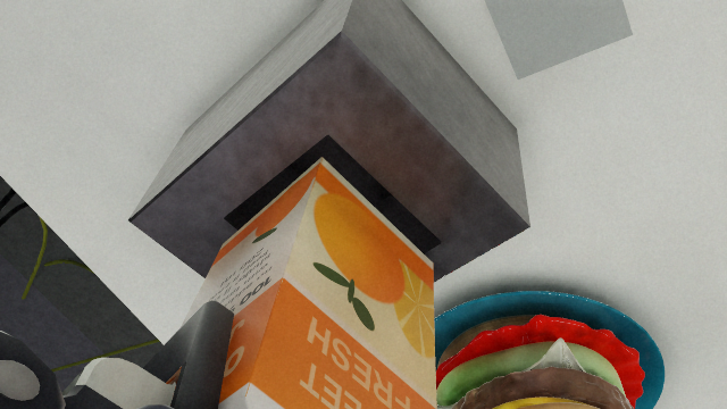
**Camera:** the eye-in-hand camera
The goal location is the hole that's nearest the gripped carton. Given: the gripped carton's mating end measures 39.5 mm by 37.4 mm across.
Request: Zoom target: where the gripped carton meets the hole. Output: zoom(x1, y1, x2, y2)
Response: zoom(150, 9, 550, 409)
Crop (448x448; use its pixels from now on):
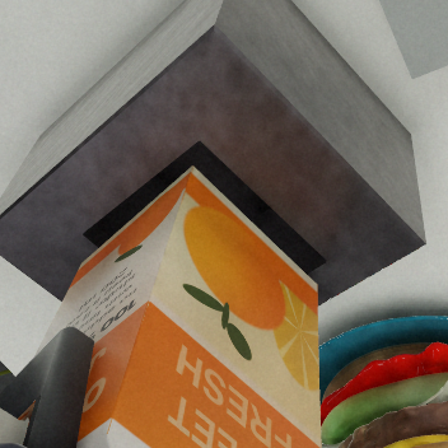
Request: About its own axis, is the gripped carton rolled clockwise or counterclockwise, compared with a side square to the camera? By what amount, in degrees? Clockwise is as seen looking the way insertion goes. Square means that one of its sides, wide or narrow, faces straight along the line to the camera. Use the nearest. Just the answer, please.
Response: clockwise, 33°
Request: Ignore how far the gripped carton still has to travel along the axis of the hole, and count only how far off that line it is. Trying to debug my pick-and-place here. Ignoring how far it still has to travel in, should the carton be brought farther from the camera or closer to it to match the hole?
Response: Closer
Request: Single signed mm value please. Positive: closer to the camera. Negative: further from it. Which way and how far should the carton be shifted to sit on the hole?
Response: 3
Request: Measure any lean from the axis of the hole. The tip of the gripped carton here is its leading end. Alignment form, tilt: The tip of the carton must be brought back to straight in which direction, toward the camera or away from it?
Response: The tip must be brought back 8° toward the camera.
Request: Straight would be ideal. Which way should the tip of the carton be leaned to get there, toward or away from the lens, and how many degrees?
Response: Toward the lens, 8°
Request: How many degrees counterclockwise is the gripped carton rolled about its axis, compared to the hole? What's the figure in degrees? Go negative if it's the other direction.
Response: 1
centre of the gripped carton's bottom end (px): [198, 274]
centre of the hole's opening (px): [203, 247]
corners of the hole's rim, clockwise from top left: [81, 234], [199, 140], [328, 261], [206, 335]
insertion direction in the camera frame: [0.11, -0.60, 0.79]
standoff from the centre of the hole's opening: 6 mm
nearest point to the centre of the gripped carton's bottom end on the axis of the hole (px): [199, 264]
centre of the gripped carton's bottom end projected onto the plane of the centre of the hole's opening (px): [202, 258]
